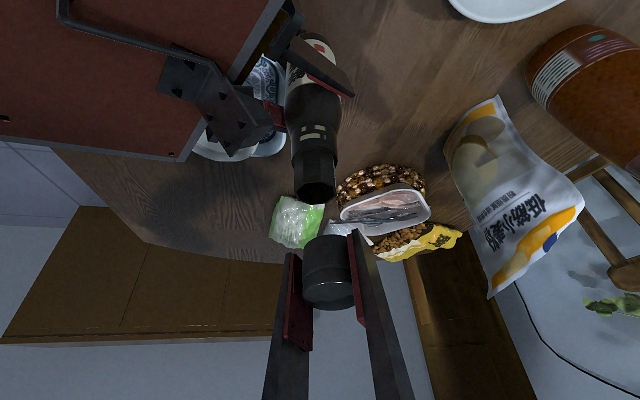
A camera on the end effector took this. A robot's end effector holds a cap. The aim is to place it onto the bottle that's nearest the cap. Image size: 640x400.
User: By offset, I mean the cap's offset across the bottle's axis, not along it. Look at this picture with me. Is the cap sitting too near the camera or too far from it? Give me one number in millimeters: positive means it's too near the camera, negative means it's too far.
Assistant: -14 mm

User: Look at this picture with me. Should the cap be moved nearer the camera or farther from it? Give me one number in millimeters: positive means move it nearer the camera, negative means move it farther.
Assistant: +14 mm

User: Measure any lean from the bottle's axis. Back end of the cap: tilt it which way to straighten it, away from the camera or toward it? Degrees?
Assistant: Away from the camera, 15°

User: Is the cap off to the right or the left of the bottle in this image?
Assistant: The right

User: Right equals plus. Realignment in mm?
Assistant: -7 mm
